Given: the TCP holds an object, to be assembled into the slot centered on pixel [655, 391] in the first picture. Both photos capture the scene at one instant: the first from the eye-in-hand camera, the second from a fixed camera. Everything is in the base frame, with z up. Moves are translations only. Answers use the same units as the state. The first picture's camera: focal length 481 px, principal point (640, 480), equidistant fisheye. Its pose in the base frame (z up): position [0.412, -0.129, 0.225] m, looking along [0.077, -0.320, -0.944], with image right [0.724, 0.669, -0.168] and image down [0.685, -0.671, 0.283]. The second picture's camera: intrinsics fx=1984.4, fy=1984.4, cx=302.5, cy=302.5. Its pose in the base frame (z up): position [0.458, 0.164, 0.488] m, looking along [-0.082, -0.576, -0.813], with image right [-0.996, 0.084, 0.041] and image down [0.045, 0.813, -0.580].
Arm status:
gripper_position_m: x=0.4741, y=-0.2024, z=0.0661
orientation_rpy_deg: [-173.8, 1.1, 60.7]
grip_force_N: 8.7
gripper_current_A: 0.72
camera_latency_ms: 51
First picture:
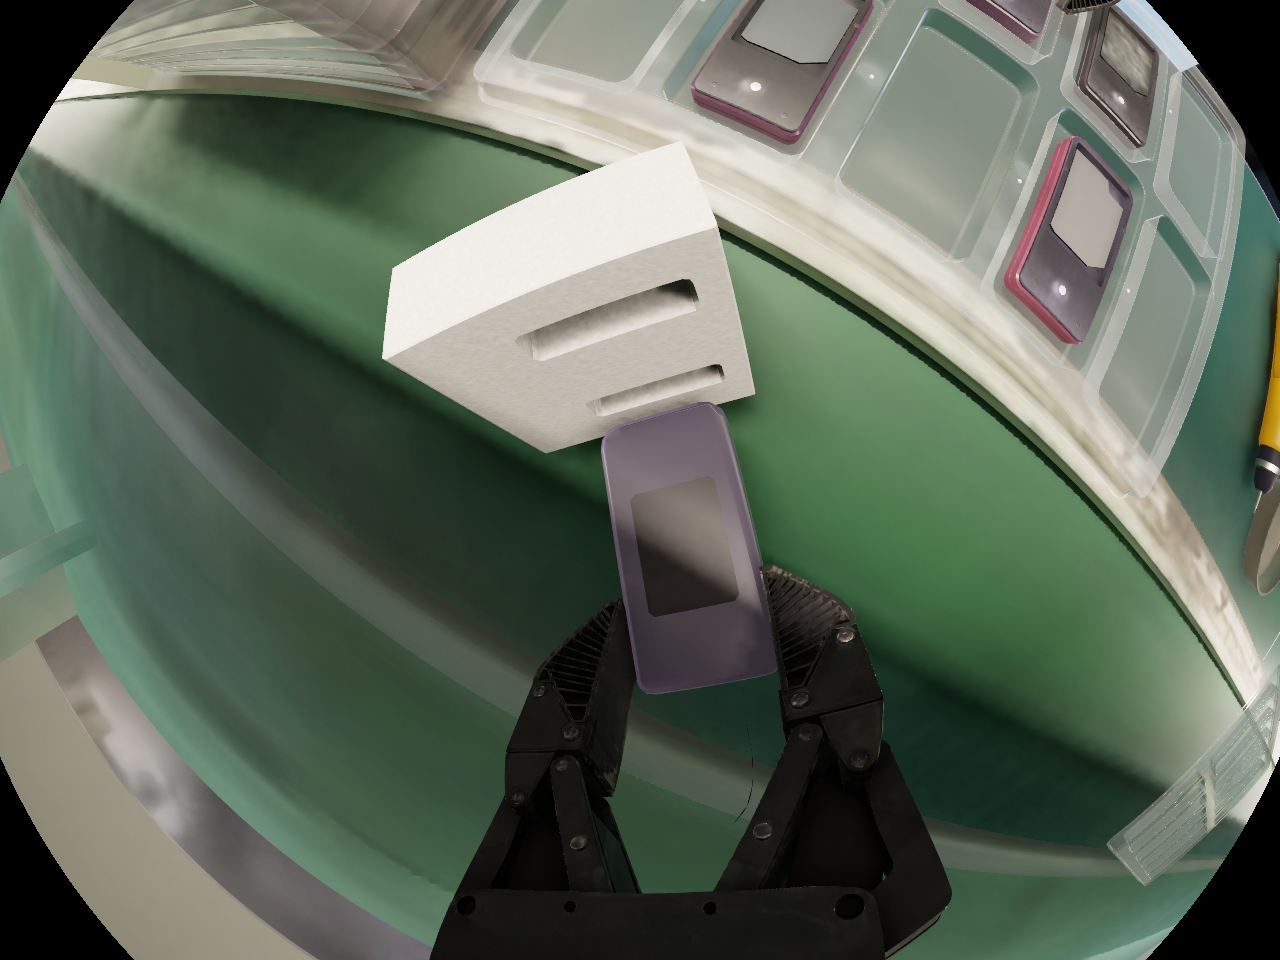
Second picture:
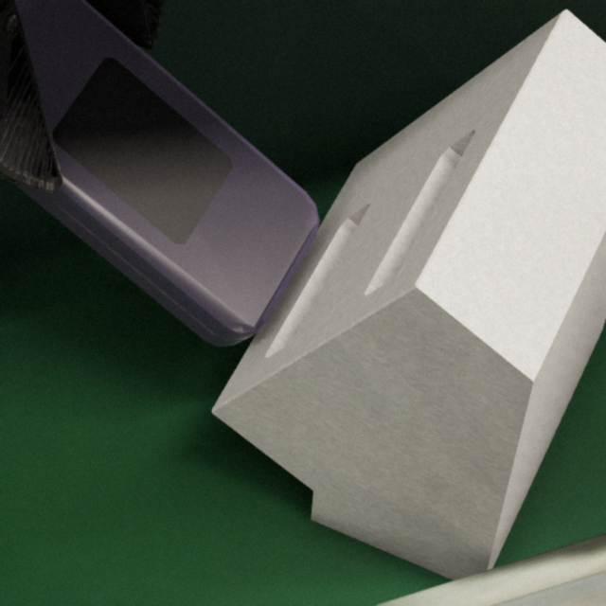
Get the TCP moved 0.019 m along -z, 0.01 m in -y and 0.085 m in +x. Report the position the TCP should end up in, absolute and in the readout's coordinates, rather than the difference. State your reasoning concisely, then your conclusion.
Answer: Now at x=0.4741, y=-0.2024, z=0.0661
Move by x=0.0850, y=-0.0100, z=-0.0190
x: 0.4741 + 0.0850 = 0.5591
y: -0.2024 - 0.0100 = -0.2124
z: 0.0661 - 0.0190 = 0.0471
Final answer: x=0.5591, y=-0.2124, z=0.0471
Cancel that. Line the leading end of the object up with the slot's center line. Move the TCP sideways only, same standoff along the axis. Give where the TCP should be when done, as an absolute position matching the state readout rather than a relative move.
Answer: x=0.4673, y=-0.1943, z=0.0833
